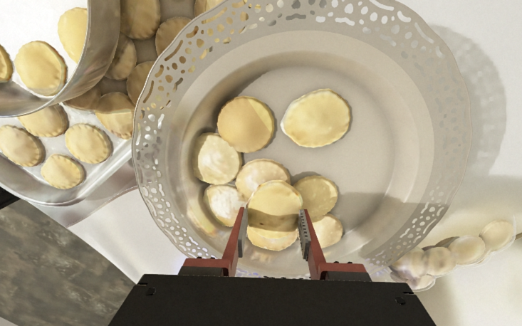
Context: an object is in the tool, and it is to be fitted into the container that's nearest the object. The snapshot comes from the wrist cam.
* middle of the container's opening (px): (310, 178)
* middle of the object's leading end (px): (274, 210)
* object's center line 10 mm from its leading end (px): (274, 216)
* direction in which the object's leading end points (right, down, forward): [0.01, -0.33, 0.94]
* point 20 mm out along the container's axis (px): (314, 189)
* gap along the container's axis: 9.8 mm
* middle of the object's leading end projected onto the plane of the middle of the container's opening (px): (274, 204)
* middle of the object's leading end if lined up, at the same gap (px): (312, 183)
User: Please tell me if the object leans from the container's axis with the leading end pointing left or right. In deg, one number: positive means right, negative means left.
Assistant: -1
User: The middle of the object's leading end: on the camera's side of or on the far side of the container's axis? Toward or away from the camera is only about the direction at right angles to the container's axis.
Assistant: far side
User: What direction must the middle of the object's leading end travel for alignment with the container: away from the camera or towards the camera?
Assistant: towards
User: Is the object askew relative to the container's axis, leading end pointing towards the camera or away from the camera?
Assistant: away
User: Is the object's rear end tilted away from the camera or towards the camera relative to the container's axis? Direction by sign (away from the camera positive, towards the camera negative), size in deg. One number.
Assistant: -6
